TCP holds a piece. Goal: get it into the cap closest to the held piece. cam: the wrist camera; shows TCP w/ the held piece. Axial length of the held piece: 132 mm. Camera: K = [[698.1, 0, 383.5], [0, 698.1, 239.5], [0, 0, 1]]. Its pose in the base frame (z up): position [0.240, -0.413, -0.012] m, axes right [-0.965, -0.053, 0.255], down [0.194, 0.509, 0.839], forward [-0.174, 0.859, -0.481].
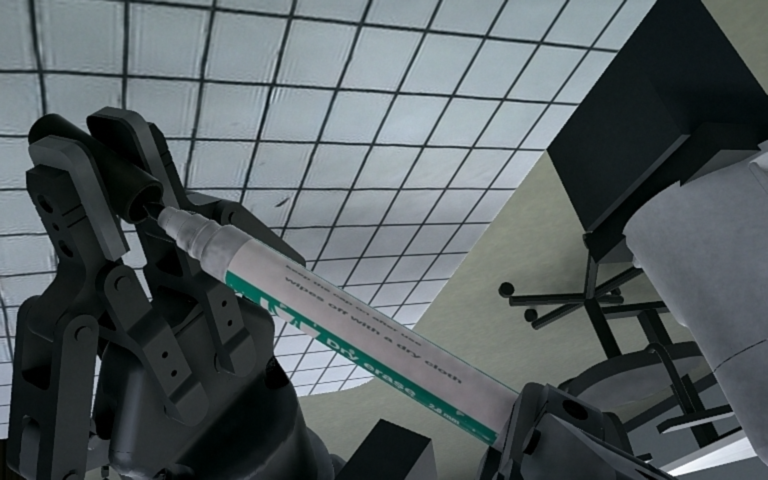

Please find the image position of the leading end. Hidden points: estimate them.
(144, 203)

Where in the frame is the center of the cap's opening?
(145, 203)

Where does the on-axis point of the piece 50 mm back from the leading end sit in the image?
(278, 284)

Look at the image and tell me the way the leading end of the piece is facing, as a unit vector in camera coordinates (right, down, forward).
[-0.85, -0.48, 0.22]

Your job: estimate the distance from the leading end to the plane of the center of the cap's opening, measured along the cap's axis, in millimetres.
0.8 mm

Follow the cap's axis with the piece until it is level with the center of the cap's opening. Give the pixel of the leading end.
(142, 202)

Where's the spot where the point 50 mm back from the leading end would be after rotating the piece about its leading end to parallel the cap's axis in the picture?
(272, 295)

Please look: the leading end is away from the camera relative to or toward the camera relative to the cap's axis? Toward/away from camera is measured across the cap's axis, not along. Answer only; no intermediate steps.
toward

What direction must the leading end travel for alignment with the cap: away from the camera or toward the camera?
away

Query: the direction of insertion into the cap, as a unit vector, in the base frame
[0.64, -0.05, -0.77]

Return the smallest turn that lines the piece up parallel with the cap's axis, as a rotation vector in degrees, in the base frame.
[-2, 4, -2]

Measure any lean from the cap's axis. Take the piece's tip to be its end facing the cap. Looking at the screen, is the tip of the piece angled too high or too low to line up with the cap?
Too low

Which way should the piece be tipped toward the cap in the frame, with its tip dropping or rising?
rising
